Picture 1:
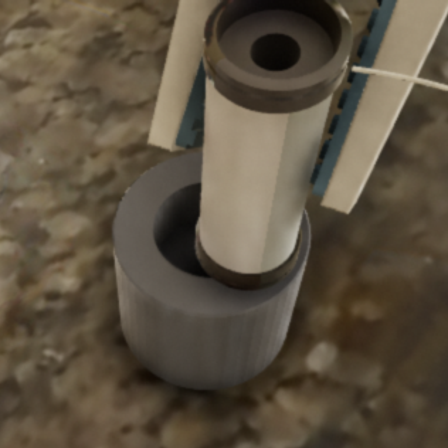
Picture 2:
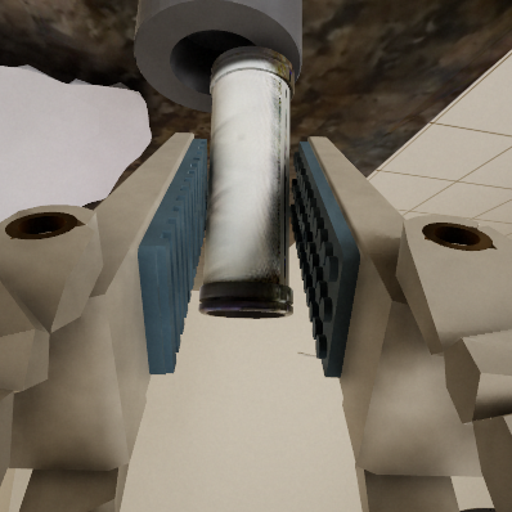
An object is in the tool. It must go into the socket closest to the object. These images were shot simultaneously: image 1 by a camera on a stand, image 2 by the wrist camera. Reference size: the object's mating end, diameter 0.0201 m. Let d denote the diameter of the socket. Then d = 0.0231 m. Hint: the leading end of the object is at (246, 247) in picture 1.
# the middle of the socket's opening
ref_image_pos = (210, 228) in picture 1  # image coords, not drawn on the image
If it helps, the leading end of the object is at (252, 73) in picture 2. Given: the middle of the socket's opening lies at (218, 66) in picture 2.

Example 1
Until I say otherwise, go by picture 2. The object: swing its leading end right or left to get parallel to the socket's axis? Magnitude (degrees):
right, 1 degree
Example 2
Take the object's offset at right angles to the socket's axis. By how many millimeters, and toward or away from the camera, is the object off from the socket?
1.1 mm away from the camera.
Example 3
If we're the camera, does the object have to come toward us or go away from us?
toward us
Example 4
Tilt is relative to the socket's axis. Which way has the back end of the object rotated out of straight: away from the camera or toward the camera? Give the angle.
Away from the camera, 2°
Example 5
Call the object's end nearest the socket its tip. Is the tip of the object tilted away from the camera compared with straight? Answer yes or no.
no
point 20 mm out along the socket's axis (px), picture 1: (215, 167)
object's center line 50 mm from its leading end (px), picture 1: (273, 74)
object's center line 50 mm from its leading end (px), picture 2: (247, 275)
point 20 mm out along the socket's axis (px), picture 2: (214, 141)
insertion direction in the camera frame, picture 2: [0.03, -0.96, 0.27]
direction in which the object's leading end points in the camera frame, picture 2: [0.02, -0.97, 0.23]
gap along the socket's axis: 0.3 mm
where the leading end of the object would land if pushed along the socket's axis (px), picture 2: (252, 72)
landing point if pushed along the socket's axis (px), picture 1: (246, 248)
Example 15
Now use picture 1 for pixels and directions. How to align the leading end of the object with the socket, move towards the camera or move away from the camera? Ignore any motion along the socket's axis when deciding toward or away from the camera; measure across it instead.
away
